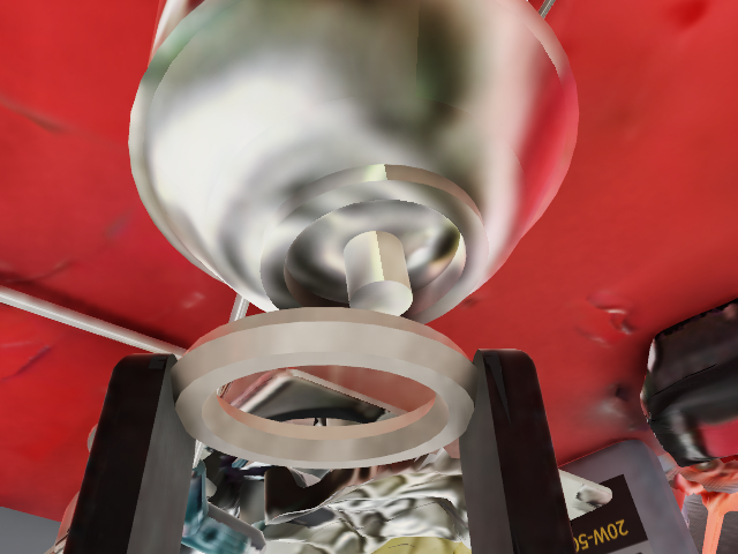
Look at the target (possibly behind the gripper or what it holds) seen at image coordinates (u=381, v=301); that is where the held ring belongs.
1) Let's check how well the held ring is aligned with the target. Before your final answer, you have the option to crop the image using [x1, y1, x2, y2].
[130, 144, 540, 554]
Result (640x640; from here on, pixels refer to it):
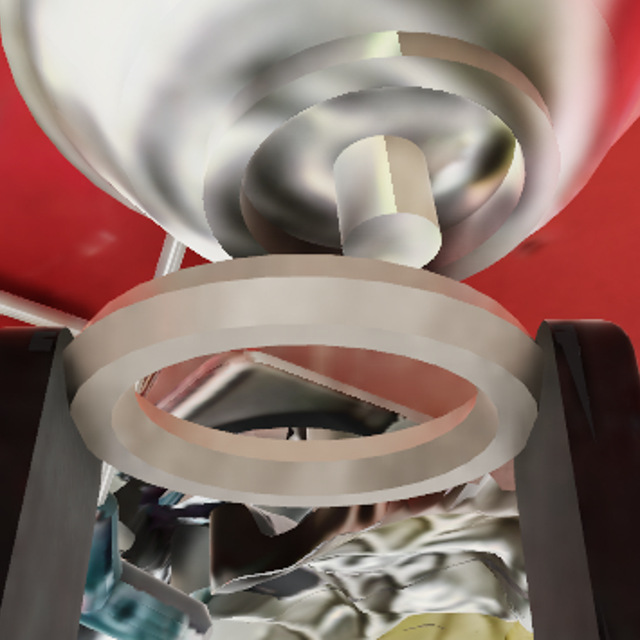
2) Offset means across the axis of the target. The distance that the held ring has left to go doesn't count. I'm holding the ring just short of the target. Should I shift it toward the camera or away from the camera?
I should shift it toward the camera.
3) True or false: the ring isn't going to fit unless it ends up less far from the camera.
True
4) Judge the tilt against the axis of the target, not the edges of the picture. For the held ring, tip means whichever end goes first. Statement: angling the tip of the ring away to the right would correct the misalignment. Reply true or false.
false
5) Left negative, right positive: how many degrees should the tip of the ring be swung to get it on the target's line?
-6°
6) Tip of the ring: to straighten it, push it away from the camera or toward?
Away
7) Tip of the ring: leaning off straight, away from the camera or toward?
Toward
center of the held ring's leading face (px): (308, 370)
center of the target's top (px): (392, 245)
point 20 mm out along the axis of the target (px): (428, 471)
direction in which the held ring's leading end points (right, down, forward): [-0.02, -0.83, 0.56]
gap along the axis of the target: 3.5 mm
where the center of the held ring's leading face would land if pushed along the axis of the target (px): (305, 336)
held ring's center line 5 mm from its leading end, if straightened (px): (312, 421)
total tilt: 9°
